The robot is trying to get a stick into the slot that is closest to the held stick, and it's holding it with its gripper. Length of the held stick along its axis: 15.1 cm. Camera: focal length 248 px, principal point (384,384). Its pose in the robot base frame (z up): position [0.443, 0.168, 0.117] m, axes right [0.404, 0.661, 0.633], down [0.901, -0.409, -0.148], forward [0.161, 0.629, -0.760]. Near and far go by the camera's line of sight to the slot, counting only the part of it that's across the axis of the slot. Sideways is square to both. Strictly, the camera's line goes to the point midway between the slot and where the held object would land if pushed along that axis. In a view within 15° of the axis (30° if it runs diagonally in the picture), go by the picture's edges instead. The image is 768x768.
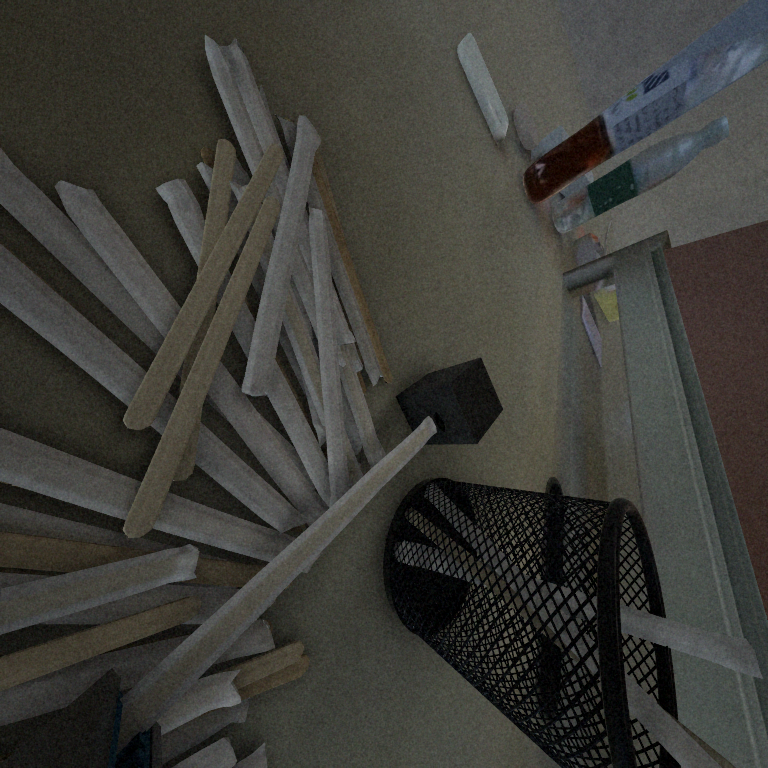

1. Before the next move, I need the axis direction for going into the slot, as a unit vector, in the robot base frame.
[0.00, 1.00, 0.00]

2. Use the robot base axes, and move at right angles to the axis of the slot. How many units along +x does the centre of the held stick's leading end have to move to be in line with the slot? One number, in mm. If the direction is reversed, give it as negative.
3

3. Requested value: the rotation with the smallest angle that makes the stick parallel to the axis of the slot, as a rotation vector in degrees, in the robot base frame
[0, 0, 0]

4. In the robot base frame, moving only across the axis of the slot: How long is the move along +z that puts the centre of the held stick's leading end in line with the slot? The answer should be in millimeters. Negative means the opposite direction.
-2

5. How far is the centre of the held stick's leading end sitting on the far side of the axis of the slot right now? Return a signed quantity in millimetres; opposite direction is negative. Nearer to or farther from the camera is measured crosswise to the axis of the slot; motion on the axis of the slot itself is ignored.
-3

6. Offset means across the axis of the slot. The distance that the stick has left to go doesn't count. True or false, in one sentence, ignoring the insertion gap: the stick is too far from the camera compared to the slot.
False, it is not too far from the camera.

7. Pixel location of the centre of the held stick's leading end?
(433,423)

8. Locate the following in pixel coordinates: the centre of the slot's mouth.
(439,422)

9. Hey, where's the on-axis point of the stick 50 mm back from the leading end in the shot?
(369,485)

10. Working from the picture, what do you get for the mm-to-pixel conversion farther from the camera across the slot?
1.2

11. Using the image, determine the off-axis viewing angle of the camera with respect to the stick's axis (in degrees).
48°

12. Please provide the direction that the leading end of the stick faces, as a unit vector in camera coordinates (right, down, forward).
[0.66, -0.41, 0.63]

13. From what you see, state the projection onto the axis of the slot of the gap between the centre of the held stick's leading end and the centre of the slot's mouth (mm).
7 mm

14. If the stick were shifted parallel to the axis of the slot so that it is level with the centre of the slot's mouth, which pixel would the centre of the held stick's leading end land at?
(440,416)

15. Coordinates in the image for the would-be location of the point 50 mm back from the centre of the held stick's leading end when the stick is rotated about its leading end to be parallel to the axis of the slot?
(368,484)
